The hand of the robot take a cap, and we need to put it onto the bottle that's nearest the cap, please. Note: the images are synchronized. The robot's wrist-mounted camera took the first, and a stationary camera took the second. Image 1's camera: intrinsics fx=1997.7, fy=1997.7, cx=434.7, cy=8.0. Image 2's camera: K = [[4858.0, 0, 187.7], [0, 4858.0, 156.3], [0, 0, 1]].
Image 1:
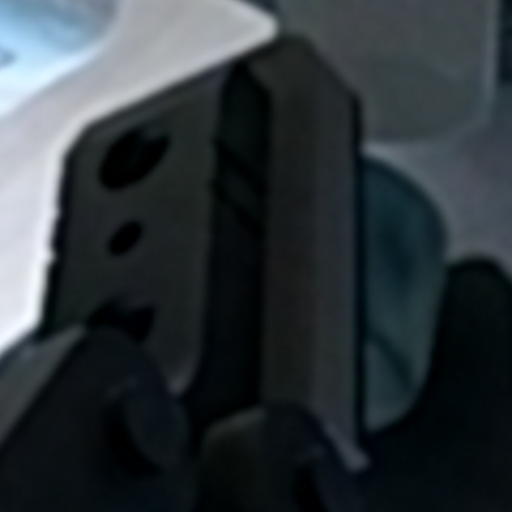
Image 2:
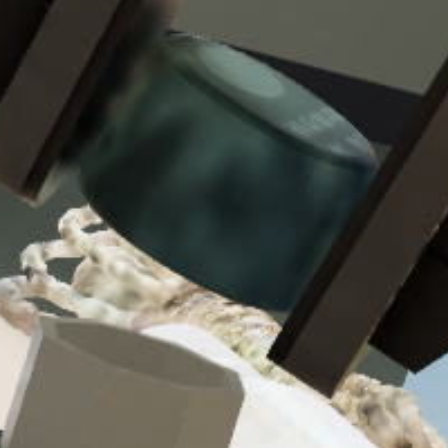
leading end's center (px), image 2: x=186, y=244
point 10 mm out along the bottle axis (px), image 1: x=371, y=210
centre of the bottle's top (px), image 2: x=142, y=354
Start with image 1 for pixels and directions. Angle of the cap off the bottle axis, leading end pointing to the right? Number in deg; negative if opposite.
6
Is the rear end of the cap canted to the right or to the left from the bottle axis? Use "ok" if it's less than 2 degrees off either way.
left
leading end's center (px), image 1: x=309, y=214
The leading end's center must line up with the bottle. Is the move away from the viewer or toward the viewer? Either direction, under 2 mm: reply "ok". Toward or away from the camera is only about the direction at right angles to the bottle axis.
toward
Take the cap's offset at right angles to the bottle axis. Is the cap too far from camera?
Yes
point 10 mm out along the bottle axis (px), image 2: x=176, y=247
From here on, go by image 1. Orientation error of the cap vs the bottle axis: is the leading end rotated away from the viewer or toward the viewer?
away
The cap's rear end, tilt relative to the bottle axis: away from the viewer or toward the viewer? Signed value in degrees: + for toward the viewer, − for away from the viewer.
11
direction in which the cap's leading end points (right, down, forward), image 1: [0.15, -0.76, 0.64]
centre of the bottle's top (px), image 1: x=380, y=101
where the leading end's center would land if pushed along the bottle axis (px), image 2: x=155, y=343
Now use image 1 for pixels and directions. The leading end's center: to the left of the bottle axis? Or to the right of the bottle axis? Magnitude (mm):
left, 5.1 mm
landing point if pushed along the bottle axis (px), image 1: x=319, y=115
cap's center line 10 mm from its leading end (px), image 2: x=242, y=149
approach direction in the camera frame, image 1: [0.07, -0.88, 0.47]
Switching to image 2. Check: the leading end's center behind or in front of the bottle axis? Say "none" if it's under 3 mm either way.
behind
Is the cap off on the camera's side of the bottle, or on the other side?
the other side
